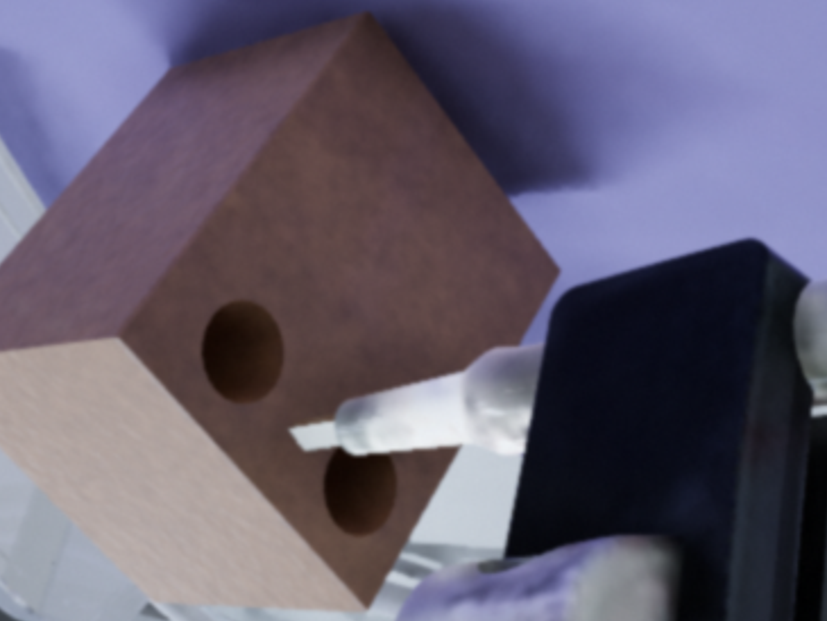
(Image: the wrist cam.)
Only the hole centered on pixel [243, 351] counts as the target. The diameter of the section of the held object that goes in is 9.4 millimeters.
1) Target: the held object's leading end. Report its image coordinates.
(299, 436)

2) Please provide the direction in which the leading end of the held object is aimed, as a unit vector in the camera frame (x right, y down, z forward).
[-0.72, 0.23, 0.65]

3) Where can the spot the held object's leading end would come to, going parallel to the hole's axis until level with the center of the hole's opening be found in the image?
(267, 438)

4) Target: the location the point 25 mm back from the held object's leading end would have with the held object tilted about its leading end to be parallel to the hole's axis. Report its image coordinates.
(483, 426)

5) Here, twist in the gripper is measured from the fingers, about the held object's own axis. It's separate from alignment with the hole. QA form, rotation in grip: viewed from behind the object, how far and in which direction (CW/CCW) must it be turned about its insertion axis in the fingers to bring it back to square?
25° CCW

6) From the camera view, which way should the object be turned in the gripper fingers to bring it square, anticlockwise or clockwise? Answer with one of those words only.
anticlockwise

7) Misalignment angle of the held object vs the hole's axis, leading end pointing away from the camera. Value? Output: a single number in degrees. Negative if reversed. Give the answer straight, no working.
1

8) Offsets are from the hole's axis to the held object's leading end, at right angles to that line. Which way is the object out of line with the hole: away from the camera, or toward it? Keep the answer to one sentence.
It is out of line away from the camera.

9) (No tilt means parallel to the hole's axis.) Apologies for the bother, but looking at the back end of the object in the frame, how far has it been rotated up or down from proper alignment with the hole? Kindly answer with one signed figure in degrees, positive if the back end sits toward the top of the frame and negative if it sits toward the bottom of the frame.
+4°

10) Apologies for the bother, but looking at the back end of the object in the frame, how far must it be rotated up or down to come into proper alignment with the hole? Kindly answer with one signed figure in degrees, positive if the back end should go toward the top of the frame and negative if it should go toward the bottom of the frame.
-4°

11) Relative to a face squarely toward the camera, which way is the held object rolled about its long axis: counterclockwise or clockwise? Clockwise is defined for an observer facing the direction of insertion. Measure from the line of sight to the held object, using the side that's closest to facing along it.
counterclockwise
